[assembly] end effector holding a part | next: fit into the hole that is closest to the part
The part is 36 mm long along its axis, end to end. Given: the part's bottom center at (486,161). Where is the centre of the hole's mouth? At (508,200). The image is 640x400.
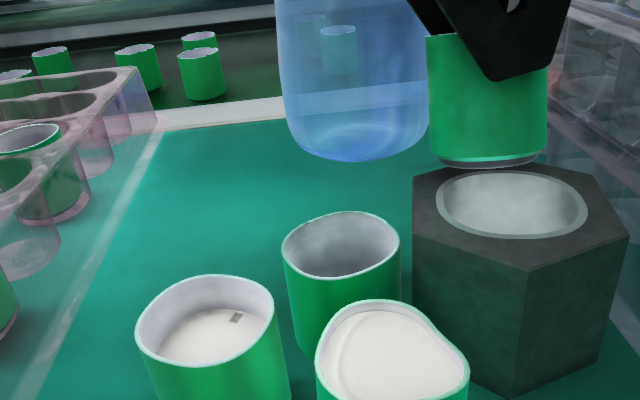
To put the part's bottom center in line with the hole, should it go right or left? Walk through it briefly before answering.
Bottom at (486,161), hole at (508,200)
Gap along the axis ≈ 2.9 mm
Pushed straight in, it lands at (485,170)
Its miss has a component of 25.3 px left
Scale that way ≈ 3.9 px/mm
Offset = 25.3 / 3.9 = 6.5 mm
Answer: right
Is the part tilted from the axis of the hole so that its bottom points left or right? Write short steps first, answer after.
Bottom at (486,161)
20 mm back along its center line: (485,89)
If it were straight, that would be at (491,93)
The difference has a component of 7.4 px left
At about 3.93 px/mm, that's 7.4 / 3.93 = 1.9 mm
Its top leans asin(1.9 / 20) = 5° that way, so its bottom points right
Answer: right
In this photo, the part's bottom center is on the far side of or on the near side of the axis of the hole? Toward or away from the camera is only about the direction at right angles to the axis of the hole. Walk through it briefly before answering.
Bottom at (486,161), hole at (508,200)
Gap along the axis ≈ 2.9 mm
Pushed straight in, it lands at (485,170)
Its miss has a component of 29.0 px to the far side
Scale that way ≈ 1.8 px/mm
Offset = 29.0 / 1.8 = 16.1 mm
Answer: far side
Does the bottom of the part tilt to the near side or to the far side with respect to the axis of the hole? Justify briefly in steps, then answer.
If it were straight, the part would be seen about 63° from end-on
It's seen about 76° from end-on
Its top leans 76 - 63 = 13° to the far side, so its bottom points to the near side
Answer: near side
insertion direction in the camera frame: [0.09, 0.85, 0.51]
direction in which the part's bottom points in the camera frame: [0.11, 0.95, 0.29]
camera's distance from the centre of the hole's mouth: 13.8 cm
